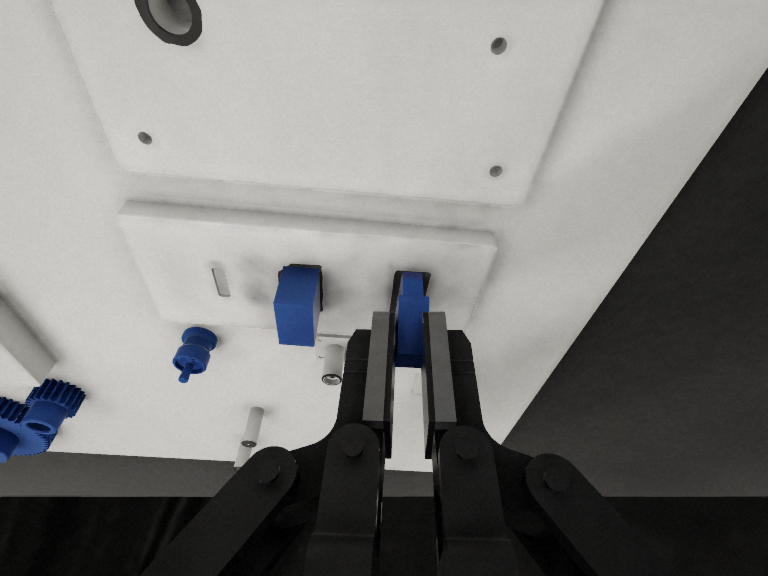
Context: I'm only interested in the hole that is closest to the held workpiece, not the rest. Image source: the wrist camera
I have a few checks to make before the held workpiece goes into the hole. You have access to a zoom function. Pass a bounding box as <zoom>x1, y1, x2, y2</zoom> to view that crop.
<zoom>320, 240, 490, 410</zoom>
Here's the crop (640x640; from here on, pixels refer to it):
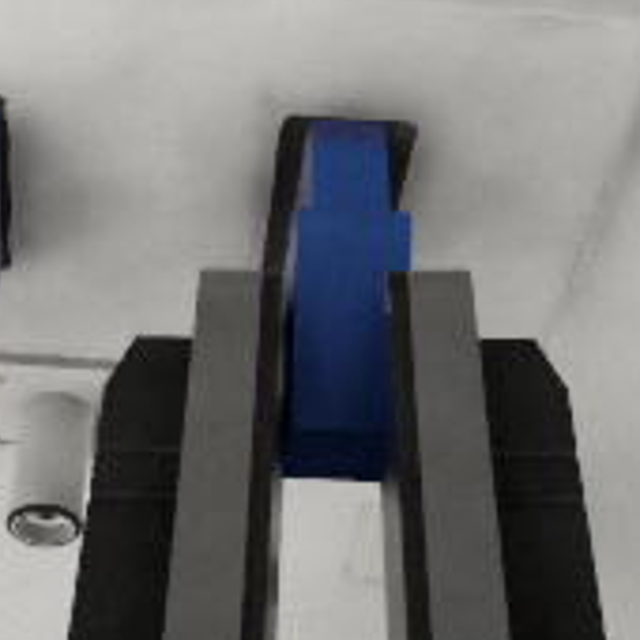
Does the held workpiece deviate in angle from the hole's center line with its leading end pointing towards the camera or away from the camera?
towards
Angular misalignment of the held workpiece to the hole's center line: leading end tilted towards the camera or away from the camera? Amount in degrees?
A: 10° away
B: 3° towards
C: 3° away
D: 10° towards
D
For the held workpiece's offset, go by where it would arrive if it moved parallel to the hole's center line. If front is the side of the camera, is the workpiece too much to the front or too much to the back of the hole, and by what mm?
Too much to the front, 5.8 mm.
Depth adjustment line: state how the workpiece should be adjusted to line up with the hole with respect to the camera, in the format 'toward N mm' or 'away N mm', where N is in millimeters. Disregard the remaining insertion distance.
away 5.8 mm
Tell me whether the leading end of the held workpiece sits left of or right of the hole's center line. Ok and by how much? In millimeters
0.2 mm right
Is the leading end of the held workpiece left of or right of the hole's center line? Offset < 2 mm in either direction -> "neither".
neither
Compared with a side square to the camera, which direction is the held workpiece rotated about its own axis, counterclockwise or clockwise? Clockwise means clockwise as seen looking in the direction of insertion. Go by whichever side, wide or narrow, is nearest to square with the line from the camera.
clockwise
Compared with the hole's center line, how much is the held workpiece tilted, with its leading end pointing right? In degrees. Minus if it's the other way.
+1
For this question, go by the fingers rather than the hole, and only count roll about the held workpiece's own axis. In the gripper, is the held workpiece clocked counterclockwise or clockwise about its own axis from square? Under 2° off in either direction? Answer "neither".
clockwise
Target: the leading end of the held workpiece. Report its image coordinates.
[334, 181]
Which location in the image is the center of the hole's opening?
[332, 211]
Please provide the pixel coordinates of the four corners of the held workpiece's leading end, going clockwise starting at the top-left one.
[310, 118], [385, 123], [356, 237], [288, 233]
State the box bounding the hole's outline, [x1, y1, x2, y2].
[281, 134, 389, 281]
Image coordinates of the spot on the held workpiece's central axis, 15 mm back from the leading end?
[337, 329]
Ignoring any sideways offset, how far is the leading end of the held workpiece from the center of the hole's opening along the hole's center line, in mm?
1.7 mm
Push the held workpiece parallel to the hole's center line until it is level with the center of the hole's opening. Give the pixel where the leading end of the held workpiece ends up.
[334, 168]
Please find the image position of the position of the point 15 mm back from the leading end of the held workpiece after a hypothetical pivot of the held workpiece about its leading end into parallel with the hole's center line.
[338, 311]
